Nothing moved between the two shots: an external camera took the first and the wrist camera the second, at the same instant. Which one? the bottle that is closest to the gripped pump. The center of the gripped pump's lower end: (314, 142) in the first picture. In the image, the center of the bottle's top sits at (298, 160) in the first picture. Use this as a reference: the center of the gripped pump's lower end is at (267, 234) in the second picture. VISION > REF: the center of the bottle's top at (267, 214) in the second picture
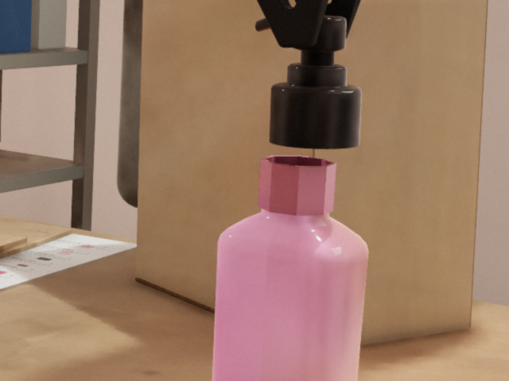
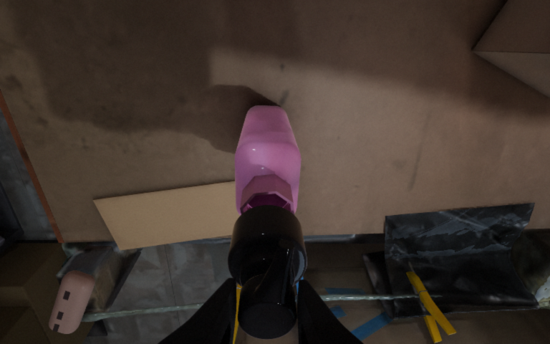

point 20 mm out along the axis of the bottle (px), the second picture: (268, 240)
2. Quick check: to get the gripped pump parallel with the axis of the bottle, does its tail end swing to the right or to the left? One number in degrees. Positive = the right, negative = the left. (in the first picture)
1
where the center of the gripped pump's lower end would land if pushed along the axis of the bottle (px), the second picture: (267, 225)
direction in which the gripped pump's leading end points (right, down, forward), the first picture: [-0.03, 0.99, 0.17]
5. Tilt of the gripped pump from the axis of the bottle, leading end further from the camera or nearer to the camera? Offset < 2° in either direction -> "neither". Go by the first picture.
neither
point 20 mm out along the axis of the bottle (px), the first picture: (301, 110)
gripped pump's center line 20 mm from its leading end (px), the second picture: (267, 262)
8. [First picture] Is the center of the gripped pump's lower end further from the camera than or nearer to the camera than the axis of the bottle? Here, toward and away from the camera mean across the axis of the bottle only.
nearer
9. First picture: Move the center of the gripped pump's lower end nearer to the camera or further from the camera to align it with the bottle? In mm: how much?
further, 3 mm
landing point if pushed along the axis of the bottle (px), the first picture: (313, 162)
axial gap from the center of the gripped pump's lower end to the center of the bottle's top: 8 mm
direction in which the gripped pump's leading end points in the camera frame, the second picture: [-0.02, -0.42, 0.91]
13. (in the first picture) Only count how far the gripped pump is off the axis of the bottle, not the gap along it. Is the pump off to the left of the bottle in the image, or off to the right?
It's off to the right.
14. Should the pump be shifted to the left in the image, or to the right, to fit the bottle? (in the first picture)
It should be shifted to the left.
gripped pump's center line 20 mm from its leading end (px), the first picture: (316, 91)
